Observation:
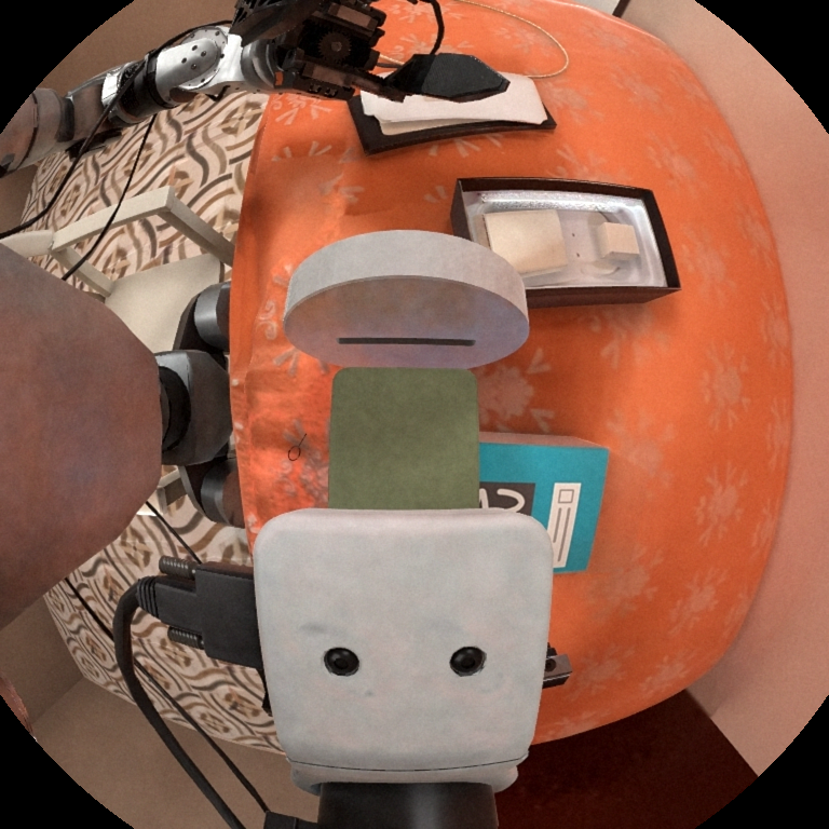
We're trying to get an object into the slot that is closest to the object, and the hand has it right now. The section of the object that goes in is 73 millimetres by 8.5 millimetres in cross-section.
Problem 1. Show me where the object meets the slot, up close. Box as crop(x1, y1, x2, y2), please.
crop(300, 280, 530, 510)
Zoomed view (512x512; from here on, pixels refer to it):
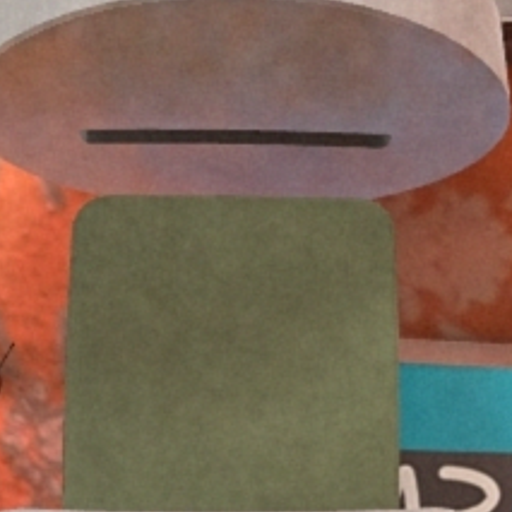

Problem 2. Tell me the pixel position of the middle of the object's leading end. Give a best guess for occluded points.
[233, 198]

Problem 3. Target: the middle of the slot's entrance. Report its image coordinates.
[235, 137]

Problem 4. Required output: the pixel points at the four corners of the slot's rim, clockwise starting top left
[76, 129], [393, 134], [386, 148], [84, 143]

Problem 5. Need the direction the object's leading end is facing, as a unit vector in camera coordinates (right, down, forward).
[0.01, -0.98, 0.17]

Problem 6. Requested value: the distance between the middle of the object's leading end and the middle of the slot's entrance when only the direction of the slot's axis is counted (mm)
16 mm

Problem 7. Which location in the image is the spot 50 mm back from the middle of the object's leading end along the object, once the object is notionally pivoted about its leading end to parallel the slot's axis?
[230, 421]

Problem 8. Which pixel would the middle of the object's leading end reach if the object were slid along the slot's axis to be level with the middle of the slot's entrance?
[235, 132]

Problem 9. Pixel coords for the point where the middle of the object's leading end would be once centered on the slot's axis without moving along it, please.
[234, 201]

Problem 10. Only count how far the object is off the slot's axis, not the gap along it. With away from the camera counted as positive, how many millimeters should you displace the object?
3 mm

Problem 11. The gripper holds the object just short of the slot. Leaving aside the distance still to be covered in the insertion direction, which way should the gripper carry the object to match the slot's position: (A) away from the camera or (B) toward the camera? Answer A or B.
A

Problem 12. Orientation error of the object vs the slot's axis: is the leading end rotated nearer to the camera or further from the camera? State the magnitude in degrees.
Further, 1°
